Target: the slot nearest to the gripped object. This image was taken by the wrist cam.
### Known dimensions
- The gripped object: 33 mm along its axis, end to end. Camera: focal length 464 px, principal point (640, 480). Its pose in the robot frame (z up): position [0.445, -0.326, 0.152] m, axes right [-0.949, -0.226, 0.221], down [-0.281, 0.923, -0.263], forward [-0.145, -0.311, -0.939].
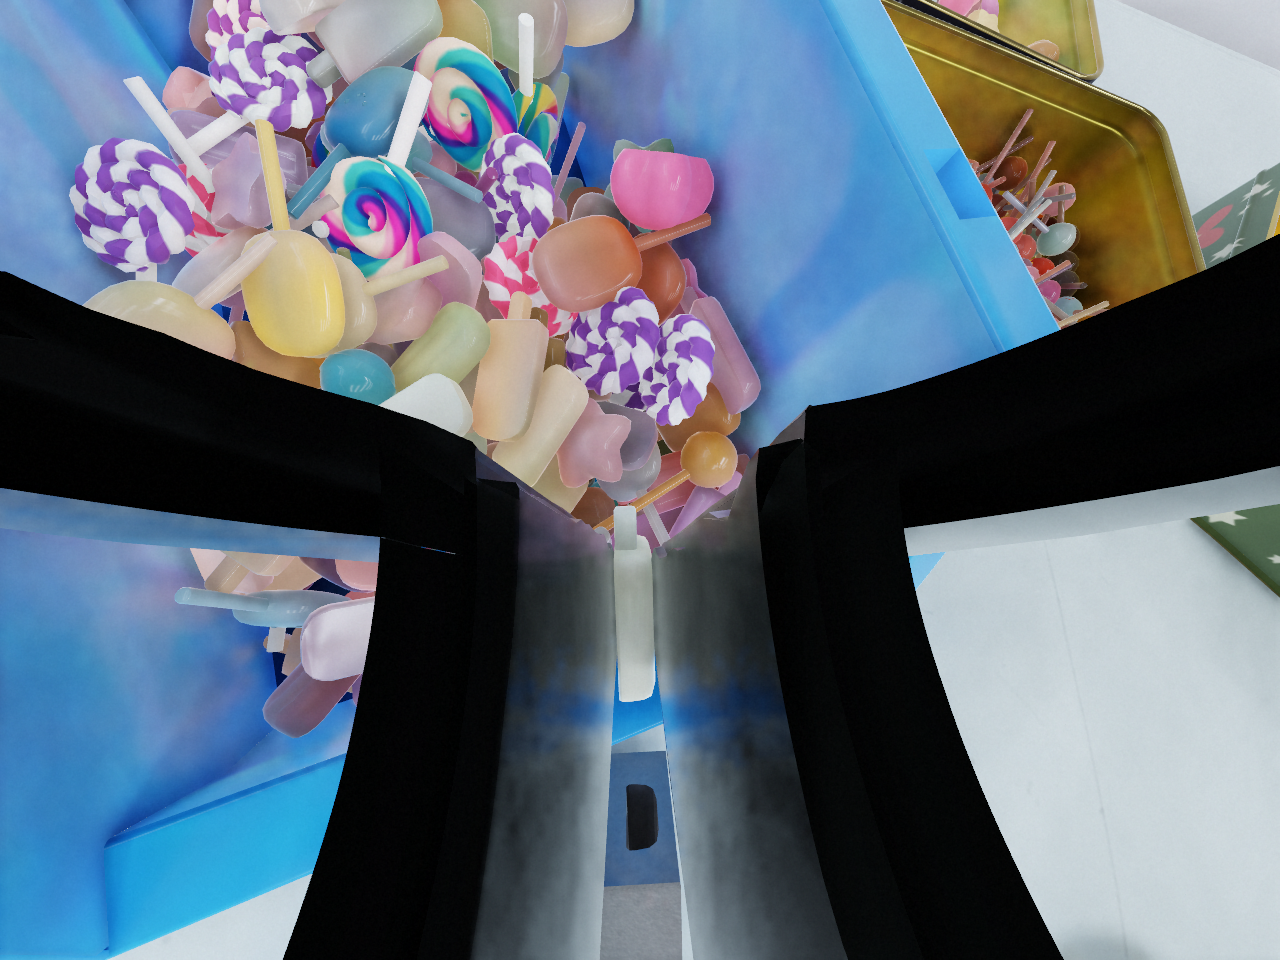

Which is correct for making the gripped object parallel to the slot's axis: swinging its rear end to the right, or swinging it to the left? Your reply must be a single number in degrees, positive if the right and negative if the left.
-1
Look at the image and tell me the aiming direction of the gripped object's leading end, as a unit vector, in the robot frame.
[-0.33, 0.81, -0.48]
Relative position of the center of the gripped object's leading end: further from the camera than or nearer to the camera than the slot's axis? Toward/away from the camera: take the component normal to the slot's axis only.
Nearer
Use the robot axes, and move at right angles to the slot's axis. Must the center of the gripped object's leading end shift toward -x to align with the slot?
Yes
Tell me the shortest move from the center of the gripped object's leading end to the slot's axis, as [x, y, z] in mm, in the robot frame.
[-0.6, -4.8, -8.4]
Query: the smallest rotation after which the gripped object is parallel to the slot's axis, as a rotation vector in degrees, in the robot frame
[2, 1, 0]
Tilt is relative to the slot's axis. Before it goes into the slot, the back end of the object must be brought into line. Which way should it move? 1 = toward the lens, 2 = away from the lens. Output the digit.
2
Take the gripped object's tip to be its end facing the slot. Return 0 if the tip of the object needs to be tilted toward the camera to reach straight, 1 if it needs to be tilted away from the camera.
0
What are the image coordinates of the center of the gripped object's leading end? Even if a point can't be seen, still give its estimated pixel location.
(636, 685)
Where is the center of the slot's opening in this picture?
(641, 814)
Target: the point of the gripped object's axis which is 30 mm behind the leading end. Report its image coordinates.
(631, 523)
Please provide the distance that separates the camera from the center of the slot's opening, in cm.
12.1 cm
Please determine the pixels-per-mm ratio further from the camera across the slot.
4.3
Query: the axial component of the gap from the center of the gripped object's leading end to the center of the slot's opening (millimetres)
37.8 mm
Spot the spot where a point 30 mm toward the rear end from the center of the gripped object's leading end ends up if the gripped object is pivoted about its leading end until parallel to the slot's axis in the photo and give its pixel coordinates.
(629, 520)
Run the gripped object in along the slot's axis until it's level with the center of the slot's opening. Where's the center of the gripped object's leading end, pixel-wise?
(643, 860)
